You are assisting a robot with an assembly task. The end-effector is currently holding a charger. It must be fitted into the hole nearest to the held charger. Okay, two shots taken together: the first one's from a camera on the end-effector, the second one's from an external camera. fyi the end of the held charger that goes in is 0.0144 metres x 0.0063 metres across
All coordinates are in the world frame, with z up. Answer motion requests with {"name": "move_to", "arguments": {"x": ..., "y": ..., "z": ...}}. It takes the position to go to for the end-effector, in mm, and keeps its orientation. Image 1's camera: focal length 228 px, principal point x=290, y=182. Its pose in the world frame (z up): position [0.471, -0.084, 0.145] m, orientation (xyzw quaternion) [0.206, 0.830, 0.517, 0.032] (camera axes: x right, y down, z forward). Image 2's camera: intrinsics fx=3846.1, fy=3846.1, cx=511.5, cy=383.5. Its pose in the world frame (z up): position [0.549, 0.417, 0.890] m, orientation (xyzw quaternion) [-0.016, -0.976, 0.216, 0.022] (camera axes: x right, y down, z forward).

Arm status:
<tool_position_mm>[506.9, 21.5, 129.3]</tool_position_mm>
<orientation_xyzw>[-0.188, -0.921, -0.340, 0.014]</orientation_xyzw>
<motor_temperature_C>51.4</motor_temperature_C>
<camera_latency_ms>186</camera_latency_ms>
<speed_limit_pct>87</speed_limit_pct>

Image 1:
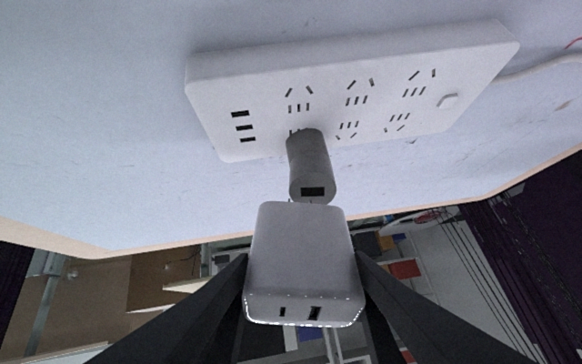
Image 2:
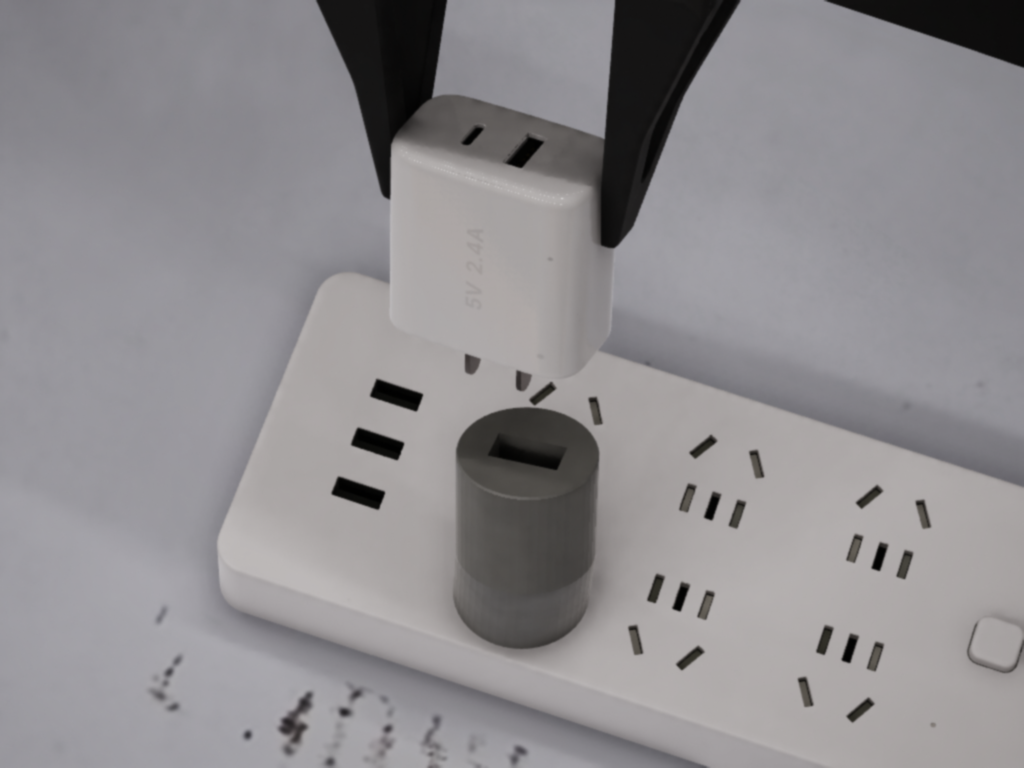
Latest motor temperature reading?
51.4 C
